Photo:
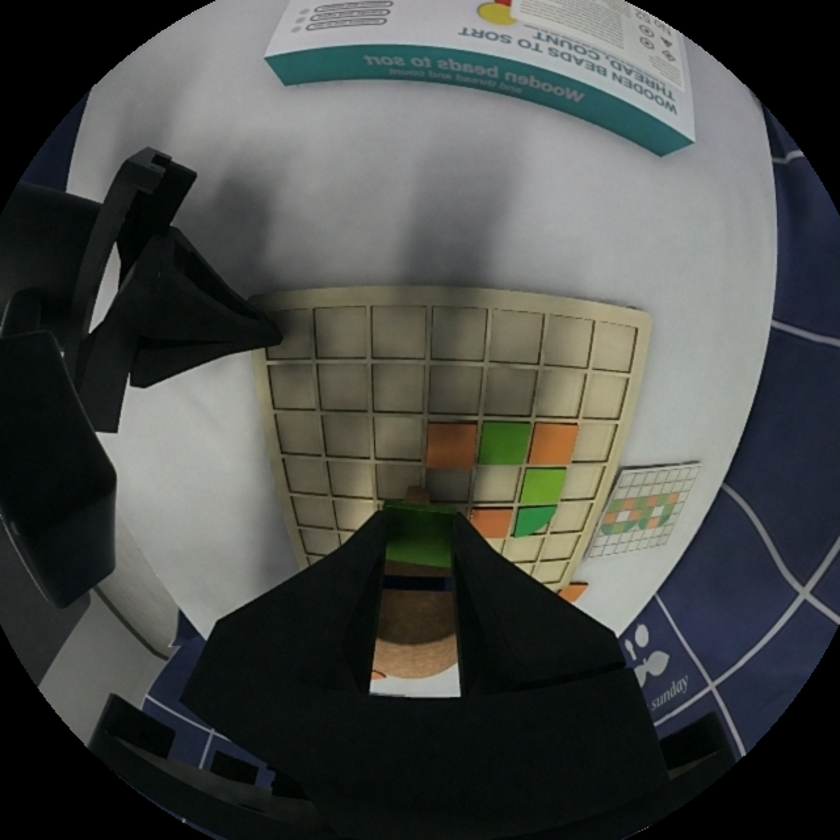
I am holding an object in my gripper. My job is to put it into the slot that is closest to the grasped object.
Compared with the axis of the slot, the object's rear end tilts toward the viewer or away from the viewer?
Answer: away

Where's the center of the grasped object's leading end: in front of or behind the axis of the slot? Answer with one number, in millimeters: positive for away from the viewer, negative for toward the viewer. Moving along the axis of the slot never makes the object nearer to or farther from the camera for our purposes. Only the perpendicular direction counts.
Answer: 0

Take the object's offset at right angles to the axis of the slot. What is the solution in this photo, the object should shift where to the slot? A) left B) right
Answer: A

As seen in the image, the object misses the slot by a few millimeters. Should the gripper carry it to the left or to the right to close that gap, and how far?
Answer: To the left, 3 mm

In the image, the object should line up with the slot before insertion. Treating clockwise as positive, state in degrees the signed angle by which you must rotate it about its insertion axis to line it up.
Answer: -7°

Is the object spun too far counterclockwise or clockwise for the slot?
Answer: Clockwise

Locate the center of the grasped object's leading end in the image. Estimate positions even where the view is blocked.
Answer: (418, 561)

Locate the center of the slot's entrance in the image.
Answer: (411, 583)

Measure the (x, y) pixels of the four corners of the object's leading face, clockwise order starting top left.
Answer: (387, 553), (452, 561), (451, 568), (385, 559)

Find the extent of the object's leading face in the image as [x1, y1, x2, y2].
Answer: [385, 553, 452, 568]

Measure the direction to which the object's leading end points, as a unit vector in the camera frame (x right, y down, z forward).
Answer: [-0.03, 0.95, 0.32]

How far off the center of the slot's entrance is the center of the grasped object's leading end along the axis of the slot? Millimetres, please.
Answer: 14 mm

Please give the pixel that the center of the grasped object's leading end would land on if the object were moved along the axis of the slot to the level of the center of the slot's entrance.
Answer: (418, 582)
